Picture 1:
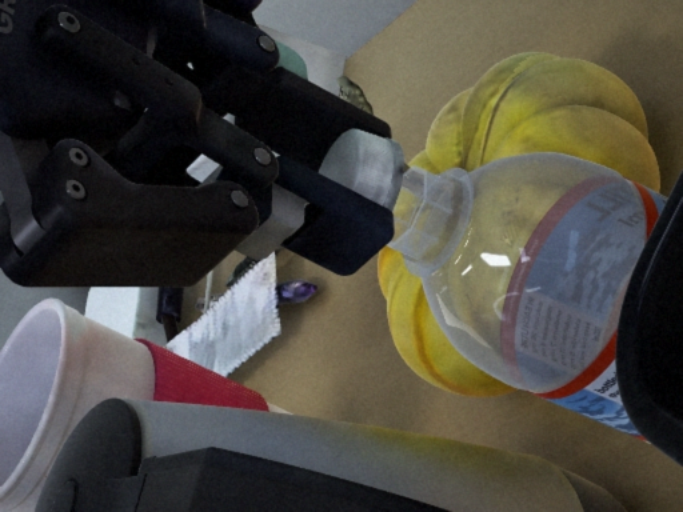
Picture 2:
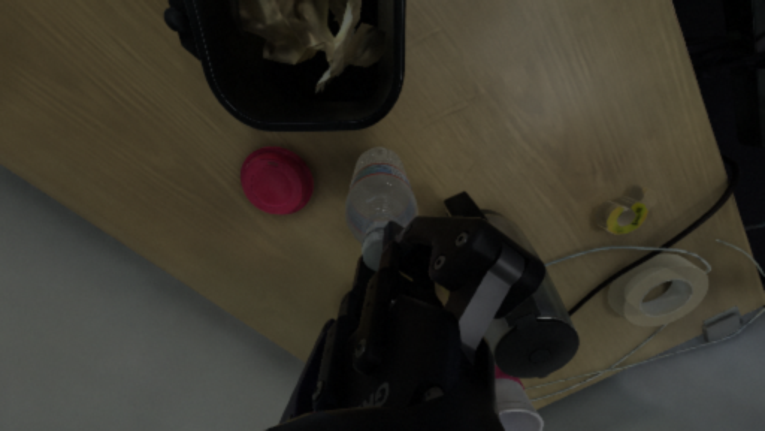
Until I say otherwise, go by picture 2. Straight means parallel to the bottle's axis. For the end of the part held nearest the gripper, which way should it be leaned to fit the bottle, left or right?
left
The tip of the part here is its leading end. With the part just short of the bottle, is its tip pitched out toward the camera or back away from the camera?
Out toward the camera
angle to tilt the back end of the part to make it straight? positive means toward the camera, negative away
+2°
